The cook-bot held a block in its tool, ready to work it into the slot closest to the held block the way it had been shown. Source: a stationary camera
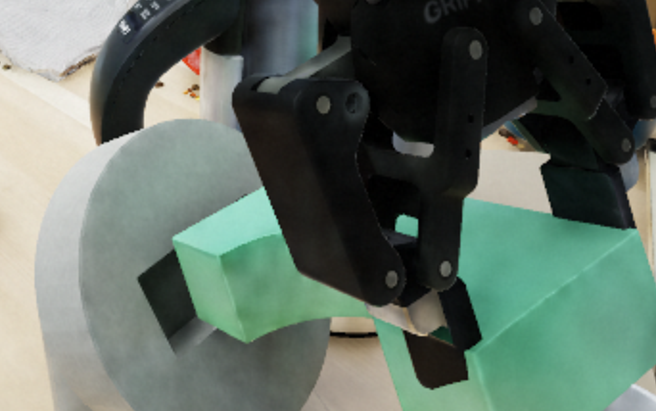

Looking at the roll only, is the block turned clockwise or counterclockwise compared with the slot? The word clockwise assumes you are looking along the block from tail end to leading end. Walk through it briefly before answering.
Across its leading end, its midline runs from [236, 201] to [262, 278]
Matched to the slot, that would run from [234, 202] to [264, 277]
So it's rolled about 3° clockwise
Answer: Clockwise
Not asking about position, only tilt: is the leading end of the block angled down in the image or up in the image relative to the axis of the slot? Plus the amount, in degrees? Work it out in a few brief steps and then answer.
Leading end at [249, 239]
50 mm back along its center line: [327, 265]
If it were straight, that would be at [331, 228]
The difference has a component of 35.9 px down in the image
At about 2.72 px/mm, that's 35.9 / 2.72 = 13.2 mm
Its tail end leans asin(13.2 / 50) = 15° that way, so its leading end points up in the image
Answer: 15° up
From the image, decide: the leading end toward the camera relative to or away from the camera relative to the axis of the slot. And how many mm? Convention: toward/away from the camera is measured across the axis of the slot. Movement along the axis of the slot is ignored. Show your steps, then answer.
Leading end at [249, 239], slot at [214, 272]
Gap along the axis ≈ 11.4 mm
Pushed straight in, it lands at [233, 241]
Its miss has a component of 23.7 px away from the camera
Scale that way ≈ 1.73 px/mm
Offset = 23.7 / 1.73 = 13.7 mm
Answer: 13.7 mm away
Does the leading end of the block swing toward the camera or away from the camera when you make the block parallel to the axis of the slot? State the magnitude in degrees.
6° toward
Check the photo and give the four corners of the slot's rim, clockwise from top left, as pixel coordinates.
[135, 277], [246, 193], [286, 267], [178, 361]
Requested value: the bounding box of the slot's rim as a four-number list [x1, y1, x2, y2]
[135, 193, 286, 361]
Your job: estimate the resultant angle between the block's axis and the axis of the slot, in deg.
16
